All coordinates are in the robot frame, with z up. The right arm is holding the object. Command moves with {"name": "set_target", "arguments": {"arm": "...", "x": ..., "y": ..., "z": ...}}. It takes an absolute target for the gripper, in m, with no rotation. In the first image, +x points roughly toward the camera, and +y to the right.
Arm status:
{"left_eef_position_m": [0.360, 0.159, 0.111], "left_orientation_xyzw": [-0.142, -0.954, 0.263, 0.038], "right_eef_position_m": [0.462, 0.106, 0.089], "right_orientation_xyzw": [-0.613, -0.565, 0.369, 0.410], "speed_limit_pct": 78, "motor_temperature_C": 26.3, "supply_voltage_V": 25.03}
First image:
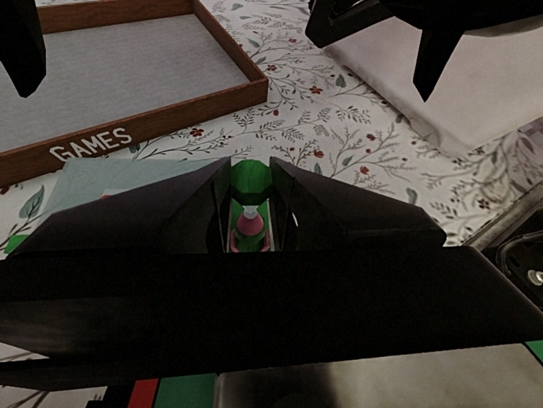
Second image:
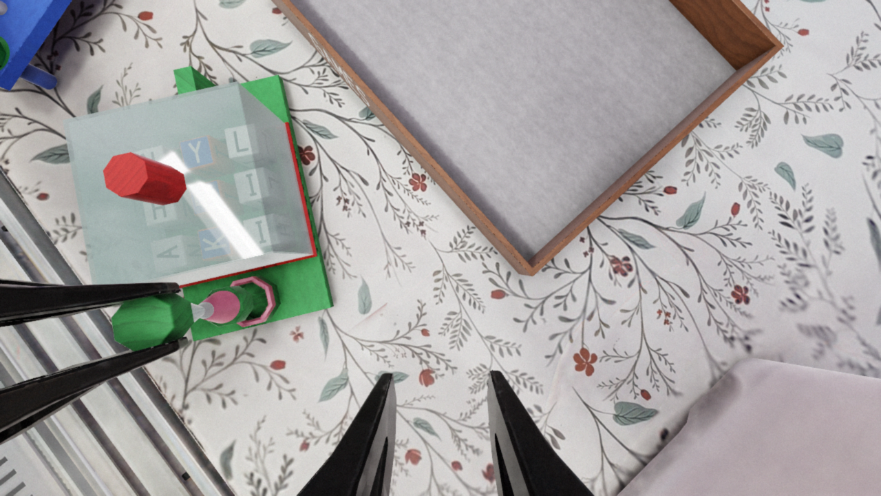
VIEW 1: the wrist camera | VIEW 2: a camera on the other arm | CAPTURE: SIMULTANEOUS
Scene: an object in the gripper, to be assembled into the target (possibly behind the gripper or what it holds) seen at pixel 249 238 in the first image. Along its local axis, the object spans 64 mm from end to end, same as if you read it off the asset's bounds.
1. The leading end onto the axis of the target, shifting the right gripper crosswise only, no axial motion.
{"name": "set_target", "arguments": {"arm": "right", "x": 0.464, "y": 0.106, "z": 0.089}}
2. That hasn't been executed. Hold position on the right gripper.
{"name": "set_target", "arguments": {"arm": "right", "x": 0.462, "y": 0.106, "z": 0.089}}
